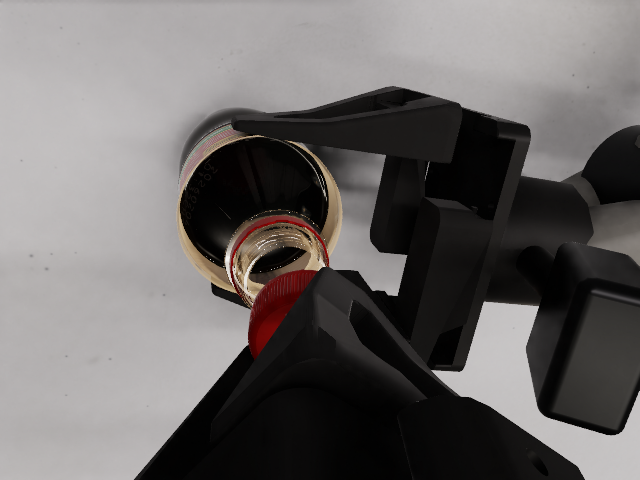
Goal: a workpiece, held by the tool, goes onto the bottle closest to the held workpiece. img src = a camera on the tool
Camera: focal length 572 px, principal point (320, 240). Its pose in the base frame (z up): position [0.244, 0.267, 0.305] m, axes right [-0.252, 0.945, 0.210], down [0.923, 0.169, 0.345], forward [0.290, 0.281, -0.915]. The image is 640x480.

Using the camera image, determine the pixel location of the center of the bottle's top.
(286, 283)

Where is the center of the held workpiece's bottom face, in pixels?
(305, 316)

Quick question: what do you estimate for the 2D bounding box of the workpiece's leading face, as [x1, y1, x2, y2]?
[251, 268, 360, 360]

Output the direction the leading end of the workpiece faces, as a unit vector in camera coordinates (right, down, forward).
[-0.02, -0.44, 0.90]

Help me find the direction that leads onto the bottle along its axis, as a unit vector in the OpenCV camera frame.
[-0.21, -0.35, 0.91]

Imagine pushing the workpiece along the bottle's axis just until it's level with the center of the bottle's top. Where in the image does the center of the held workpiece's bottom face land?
(299, 300)

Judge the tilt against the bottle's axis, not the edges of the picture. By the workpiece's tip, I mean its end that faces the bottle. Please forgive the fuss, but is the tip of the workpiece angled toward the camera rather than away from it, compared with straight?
Yes

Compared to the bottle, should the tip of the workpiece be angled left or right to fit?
Left.

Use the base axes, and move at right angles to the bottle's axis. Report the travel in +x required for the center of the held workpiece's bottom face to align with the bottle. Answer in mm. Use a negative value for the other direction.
-4.7

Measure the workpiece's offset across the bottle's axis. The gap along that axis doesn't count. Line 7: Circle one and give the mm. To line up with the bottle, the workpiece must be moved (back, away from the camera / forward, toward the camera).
Forward, toward the camera, 6.7 mm

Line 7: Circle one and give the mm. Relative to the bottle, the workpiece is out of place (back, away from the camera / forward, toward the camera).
Back, away from the camera, 6.7 mm

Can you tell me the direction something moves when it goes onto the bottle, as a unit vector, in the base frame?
[0.00, 0.00, -1.00]

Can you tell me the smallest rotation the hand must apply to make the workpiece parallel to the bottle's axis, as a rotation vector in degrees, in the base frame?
[-9, -8, 0]
